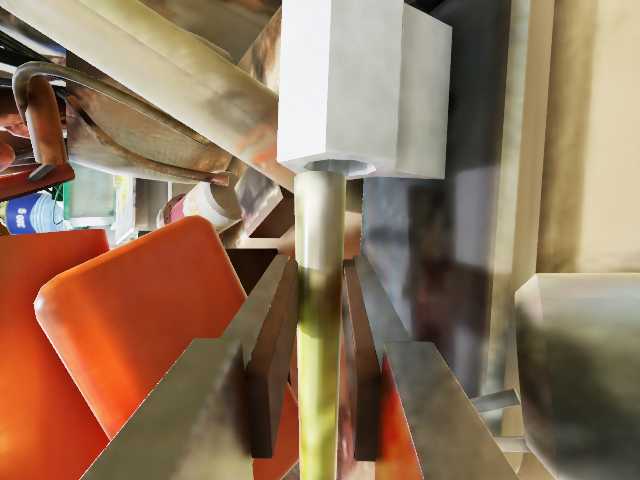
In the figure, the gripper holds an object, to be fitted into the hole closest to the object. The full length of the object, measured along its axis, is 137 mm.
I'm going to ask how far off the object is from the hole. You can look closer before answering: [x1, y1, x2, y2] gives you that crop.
[240, 120, 530, 410]
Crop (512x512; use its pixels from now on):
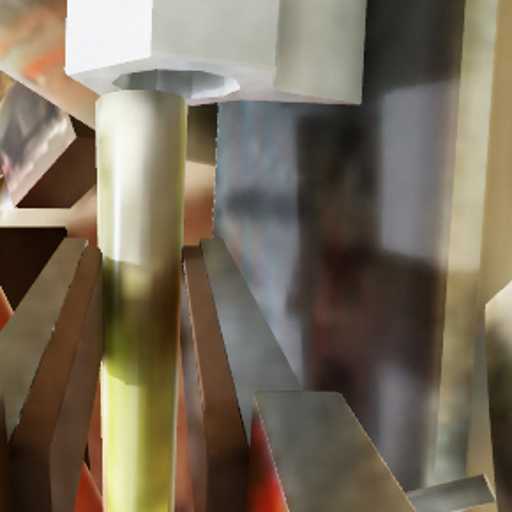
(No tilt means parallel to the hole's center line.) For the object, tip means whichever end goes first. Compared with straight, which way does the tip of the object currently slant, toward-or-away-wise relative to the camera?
Away from the camera
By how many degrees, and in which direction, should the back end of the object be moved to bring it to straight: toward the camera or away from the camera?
3.1°, away from the camera
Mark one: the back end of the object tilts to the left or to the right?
right
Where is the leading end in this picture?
(141, 102)
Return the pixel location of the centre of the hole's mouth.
(176, 85)
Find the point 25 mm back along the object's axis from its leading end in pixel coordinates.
(140, 262)
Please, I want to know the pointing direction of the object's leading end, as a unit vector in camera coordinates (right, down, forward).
[0.01, -1.00, 0.03]
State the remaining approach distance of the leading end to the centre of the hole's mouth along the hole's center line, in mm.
2 mm
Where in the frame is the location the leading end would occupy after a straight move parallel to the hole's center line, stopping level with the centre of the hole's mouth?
(142, 88)
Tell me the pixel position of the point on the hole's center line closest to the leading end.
(175, 100)
